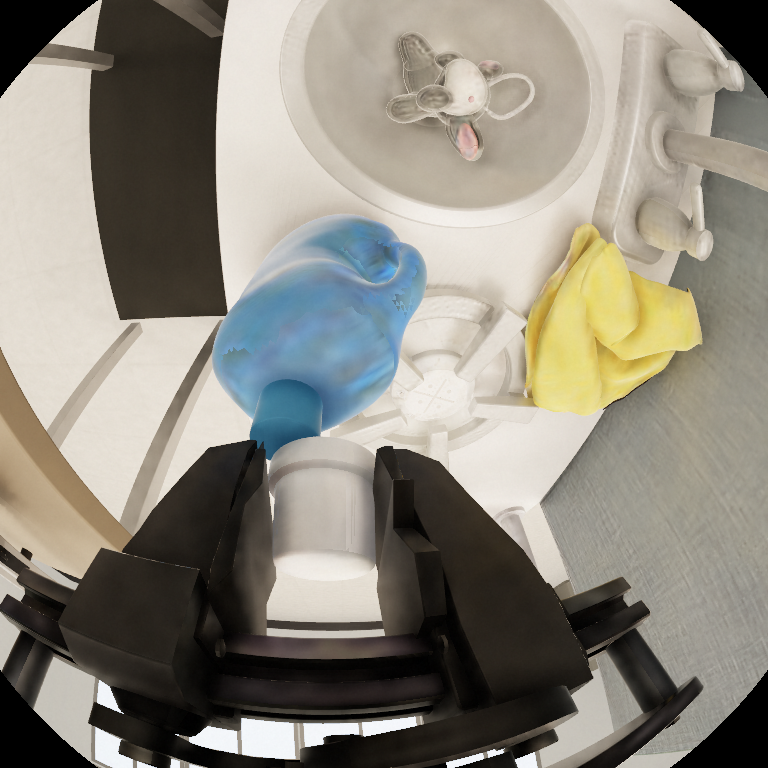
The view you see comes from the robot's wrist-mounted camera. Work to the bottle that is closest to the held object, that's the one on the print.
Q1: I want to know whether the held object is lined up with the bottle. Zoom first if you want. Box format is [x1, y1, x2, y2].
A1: [150, 400, 410, 660]
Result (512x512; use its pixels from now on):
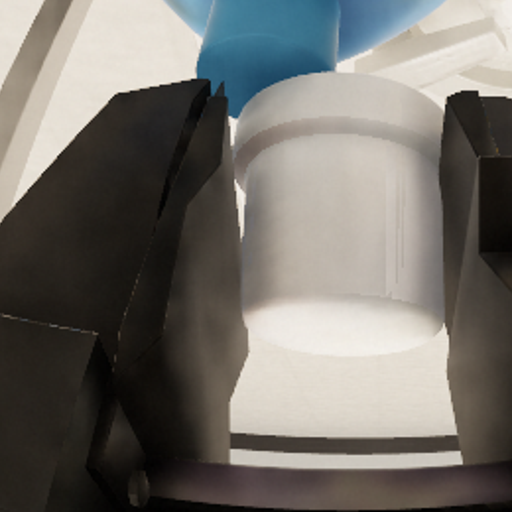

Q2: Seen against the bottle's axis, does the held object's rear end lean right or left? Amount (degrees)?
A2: 0 degrees
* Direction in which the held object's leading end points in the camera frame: [-0.08, -0.65, 0.75]

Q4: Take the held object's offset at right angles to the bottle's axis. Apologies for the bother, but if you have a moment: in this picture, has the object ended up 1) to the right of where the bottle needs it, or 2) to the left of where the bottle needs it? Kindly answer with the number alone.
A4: 1

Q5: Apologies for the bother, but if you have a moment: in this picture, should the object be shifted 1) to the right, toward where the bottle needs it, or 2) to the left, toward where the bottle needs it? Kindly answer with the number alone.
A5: 2
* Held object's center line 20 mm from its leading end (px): x=342, y=300
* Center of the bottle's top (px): x=264, y=86
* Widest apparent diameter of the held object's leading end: 218 px
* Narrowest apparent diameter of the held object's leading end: 123 px
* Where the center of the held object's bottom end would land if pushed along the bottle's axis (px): x=345, y=135
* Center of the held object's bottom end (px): x=345, y=139

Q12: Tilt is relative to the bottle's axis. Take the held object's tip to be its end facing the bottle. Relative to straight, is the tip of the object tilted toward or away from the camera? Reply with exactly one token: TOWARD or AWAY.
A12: TOWARD

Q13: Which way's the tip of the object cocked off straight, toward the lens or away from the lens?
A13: Toward
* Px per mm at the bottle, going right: 9.2

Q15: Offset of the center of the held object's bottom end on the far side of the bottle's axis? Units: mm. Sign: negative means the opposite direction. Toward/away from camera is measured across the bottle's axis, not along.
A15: 7.4

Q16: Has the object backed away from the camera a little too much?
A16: Yes
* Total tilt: 2 degrees
